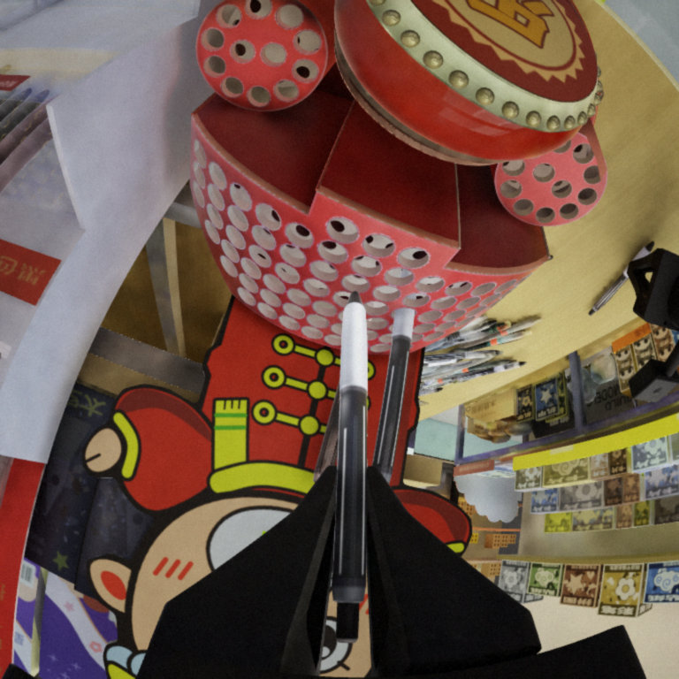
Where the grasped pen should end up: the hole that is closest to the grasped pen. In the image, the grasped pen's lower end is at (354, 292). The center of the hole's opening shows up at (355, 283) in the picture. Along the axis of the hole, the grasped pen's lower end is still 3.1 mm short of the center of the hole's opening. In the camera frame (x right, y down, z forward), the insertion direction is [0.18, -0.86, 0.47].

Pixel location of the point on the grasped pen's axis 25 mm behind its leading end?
(354, 330)

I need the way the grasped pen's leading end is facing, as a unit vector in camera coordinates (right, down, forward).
[0.04, -0.74, 0.67]

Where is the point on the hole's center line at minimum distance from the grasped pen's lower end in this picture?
(354, 288)

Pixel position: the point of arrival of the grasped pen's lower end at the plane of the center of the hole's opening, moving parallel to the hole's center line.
(355, 287)

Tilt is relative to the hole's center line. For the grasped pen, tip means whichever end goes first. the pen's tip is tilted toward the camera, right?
no

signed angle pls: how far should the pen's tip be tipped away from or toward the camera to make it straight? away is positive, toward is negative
-14°

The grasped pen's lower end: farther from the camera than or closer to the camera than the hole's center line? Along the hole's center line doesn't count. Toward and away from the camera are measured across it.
farther

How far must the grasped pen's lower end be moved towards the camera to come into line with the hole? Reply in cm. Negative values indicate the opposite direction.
0.30

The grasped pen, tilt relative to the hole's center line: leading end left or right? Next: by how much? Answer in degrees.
7° left

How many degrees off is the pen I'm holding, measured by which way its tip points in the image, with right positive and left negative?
-7°
